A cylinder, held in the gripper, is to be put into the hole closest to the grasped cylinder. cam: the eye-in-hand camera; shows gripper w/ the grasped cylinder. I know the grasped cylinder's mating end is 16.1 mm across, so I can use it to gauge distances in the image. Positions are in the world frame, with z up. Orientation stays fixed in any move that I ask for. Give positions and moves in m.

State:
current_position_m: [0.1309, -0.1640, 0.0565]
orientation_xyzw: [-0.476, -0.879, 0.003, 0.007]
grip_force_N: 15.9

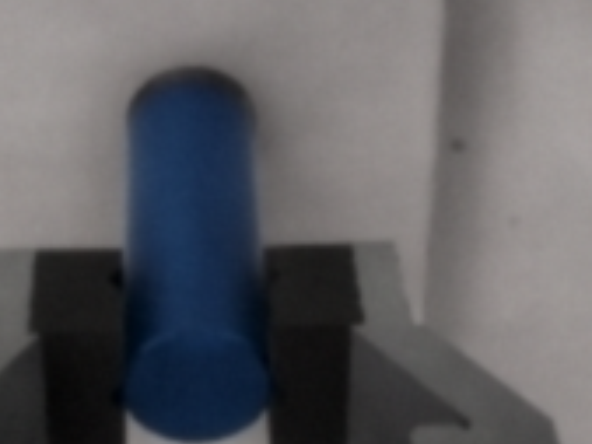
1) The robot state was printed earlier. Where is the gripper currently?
[0.1309, -0.1640, 0.0565]
